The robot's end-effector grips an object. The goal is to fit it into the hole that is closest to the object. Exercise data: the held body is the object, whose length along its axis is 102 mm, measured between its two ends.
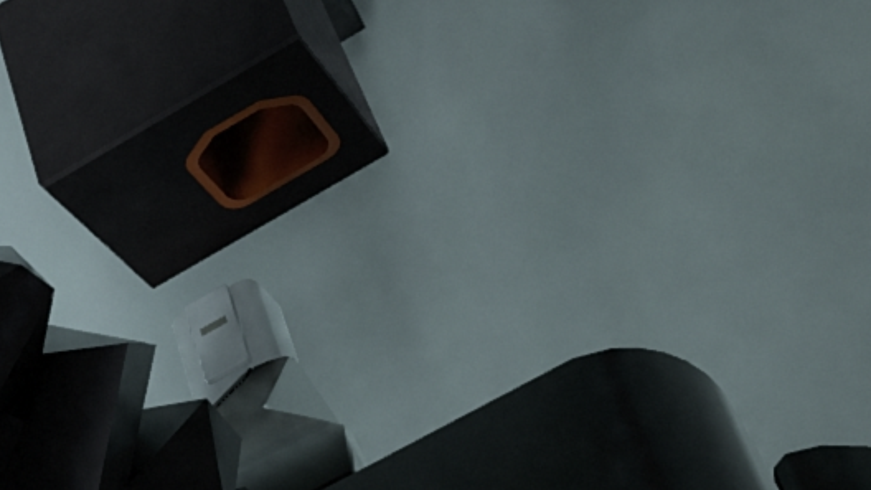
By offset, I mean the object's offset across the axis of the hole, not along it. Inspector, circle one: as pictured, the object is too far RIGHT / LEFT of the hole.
Left
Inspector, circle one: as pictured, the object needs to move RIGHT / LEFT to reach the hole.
Right
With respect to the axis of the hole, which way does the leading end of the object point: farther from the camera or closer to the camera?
farther
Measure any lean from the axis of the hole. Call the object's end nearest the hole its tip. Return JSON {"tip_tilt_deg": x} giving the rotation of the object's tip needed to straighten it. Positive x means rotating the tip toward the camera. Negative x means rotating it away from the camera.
{"tip_tilt_deg": 3}
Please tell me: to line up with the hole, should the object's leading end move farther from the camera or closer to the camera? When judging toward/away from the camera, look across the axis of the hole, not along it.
closer
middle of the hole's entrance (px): (264, 153)
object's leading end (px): (226, 316)
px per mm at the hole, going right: 10.1
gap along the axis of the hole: 7.5 mm
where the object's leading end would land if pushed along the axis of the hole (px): (207, 261)
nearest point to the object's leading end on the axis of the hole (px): (285, 207)
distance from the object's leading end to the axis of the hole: 16.0 mm
